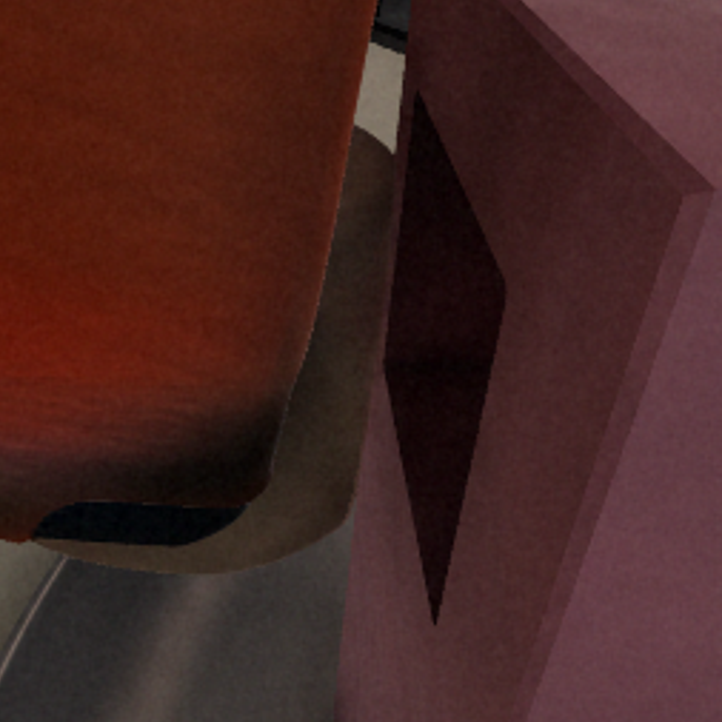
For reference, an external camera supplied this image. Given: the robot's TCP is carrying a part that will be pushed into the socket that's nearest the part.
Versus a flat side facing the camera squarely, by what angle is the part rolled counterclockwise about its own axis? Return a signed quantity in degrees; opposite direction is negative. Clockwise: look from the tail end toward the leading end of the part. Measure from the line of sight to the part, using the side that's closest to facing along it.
-35

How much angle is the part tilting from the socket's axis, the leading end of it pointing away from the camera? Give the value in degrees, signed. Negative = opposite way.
-6

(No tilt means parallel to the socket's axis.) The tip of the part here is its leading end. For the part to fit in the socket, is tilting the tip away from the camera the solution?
Yes

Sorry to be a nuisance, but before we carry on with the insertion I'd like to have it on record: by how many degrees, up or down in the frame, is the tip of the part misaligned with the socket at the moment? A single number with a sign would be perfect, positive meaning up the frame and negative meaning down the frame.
-7°

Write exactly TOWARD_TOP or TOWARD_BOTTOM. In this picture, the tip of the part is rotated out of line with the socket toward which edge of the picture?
TOWARD_BOTTOM

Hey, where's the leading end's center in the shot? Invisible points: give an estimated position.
(373, 335)

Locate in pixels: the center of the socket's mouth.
(424, 339)

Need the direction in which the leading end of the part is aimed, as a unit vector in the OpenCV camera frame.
[0.99, 0.13, 0.03]

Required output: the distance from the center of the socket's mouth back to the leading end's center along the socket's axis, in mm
4 mm

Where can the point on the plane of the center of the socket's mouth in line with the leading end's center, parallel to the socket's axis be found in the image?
(424, 335)
